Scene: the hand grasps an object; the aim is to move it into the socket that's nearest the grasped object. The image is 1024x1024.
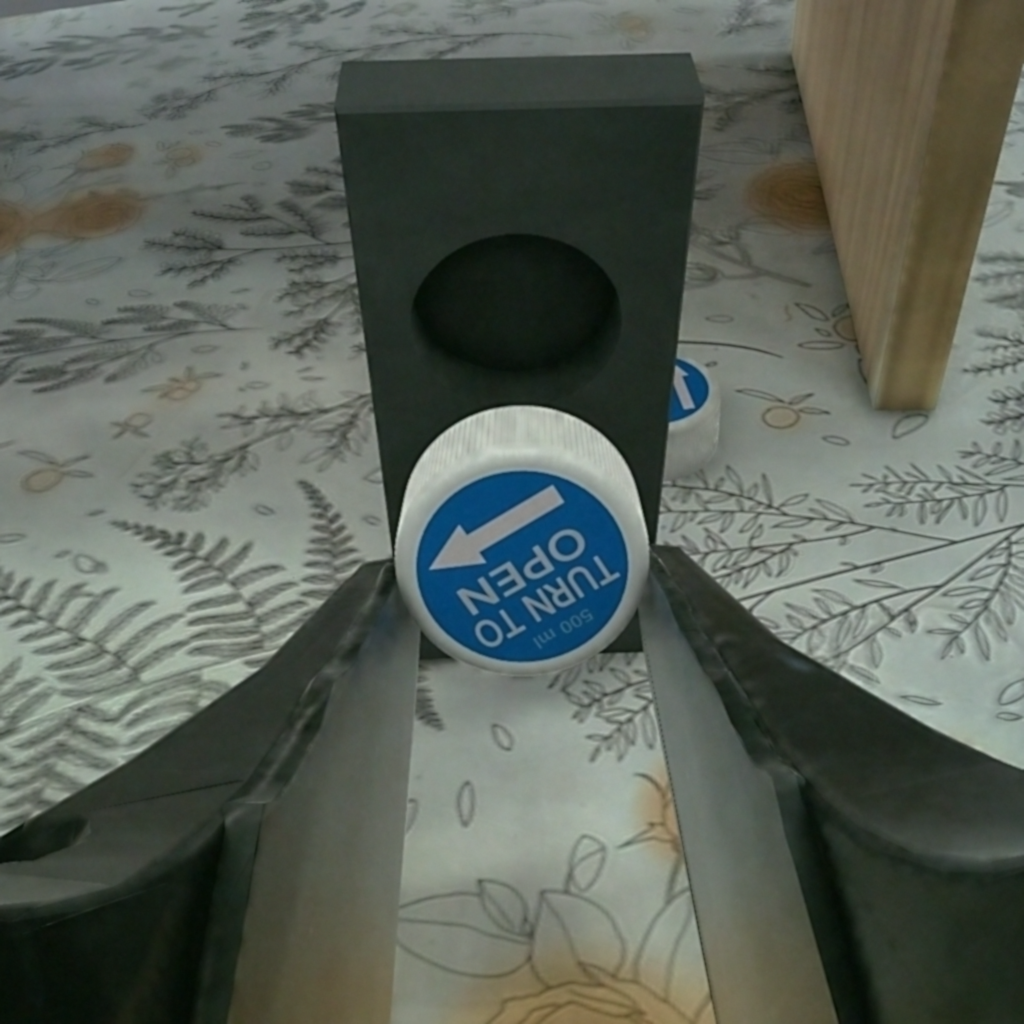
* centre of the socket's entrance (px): (516, 326)
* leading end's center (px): (521, 517)
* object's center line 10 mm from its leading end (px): (521, 549)
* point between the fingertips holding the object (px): (520, 511)
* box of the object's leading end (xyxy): [403, 404, 638, 621]
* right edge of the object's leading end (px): (639, 512)
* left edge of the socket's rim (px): (410, 331)
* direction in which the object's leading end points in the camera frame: [0.00, -0.39, 0.92]
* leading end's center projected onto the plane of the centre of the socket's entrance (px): (513, 342)

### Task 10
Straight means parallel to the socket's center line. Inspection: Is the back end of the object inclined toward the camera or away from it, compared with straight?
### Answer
The back end is inclined 22° toward the camera.

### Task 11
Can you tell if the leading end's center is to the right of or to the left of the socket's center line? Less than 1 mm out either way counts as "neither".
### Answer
neither

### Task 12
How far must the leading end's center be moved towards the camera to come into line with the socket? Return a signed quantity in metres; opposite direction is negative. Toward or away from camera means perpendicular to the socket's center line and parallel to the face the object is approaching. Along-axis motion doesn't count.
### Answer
0.003

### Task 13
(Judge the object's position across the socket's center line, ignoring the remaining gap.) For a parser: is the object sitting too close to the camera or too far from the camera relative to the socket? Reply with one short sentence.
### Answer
It is too far from the camera.

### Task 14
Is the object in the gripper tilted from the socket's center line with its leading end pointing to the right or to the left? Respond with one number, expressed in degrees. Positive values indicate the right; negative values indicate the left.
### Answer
1
